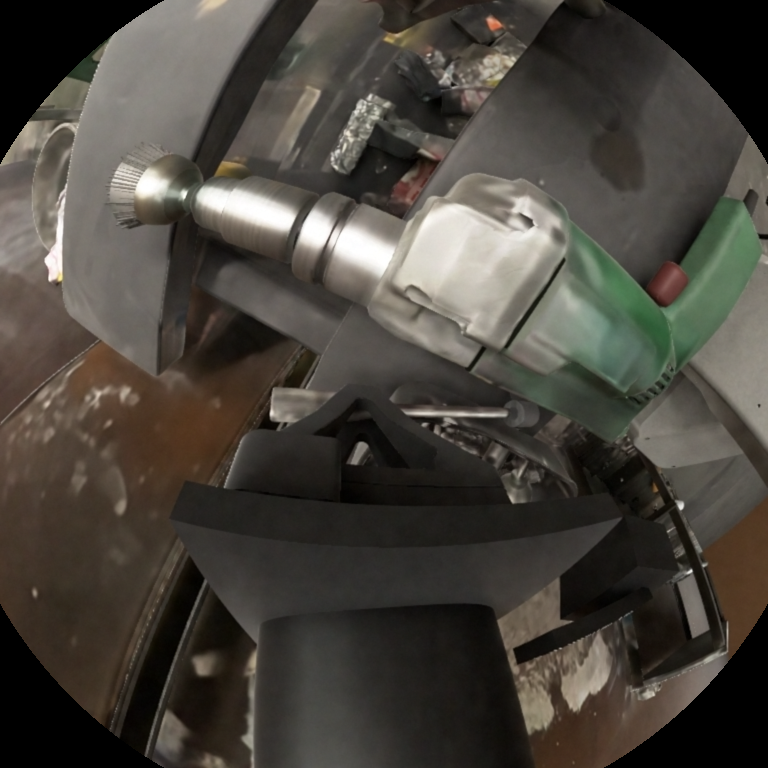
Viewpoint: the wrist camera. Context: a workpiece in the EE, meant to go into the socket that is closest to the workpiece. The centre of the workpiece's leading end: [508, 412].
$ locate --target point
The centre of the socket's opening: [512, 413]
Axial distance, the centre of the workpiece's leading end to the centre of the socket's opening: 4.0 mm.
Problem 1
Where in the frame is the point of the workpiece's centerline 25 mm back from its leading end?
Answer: [471, 411]

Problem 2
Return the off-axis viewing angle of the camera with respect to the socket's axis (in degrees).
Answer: 30 degrees

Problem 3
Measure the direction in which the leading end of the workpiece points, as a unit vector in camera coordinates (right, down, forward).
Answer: [0.96, 0.06, 0.26]

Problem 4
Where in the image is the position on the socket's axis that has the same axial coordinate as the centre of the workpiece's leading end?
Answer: [509, 413]

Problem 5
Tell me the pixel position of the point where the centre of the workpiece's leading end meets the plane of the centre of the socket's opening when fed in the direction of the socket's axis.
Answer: [512, 412]

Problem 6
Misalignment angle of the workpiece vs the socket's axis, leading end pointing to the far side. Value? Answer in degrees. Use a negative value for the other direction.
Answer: -20

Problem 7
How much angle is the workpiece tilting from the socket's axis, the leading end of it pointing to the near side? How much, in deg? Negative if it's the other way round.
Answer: 20

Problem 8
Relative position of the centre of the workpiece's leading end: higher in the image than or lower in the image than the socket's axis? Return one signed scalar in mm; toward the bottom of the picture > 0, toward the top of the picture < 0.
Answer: 0

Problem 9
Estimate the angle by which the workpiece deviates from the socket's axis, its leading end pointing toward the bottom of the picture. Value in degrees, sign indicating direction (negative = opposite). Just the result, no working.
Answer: -1
